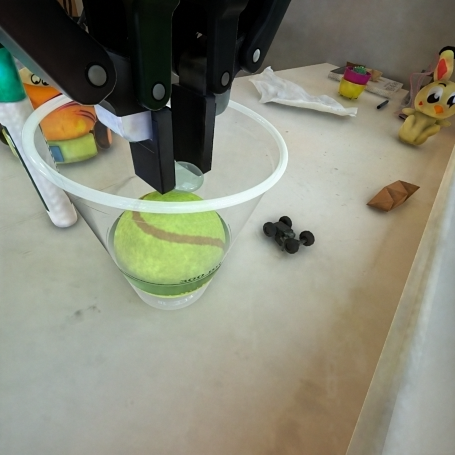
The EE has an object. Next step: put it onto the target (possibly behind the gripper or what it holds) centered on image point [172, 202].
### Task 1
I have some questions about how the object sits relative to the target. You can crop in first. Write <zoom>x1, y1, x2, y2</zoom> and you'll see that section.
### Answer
<zoom>130, 150, 230, 250</zoom>
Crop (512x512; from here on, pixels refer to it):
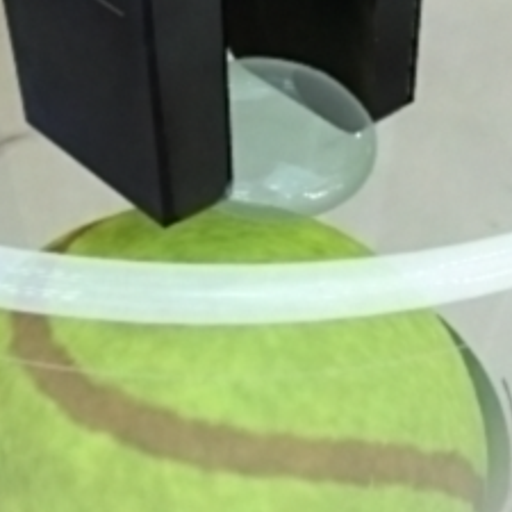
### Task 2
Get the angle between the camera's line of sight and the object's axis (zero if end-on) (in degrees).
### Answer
51
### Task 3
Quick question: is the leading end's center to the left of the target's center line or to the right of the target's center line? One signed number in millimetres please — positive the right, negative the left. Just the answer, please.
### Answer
5.0
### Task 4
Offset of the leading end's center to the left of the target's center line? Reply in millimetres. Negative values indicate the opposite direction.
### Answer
-5.0
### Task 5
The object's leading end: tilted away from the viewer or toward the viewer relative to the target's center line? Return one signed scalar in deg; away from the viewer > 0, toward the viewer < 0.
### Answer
3
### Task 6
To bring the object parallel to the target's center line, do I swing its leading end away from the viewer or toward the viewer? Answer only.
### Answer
toward
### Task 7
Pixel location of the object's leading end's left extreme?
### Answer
(159, 156)
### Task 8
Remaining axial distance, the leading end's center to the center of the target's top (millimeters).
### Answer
10.7 mm
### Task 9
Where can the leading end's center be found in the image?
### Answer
(266, 162)
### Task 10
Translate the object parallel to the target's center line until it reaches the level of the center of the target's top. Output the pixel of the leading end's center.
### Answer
(264, 247)
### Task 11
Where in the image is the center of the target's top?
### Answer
(214, 268)
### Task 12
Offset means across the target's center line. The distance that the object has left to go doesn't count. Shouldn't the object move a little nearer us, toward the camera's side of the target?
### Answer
Yes
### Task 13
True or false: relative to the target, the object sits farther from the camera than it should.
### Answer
True
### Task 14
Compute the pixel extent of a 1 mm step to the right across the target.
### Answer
10.2
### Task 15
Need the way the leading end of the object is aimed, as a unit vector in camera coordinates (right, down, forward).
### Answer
[-0.17, 0.64, 0.75]
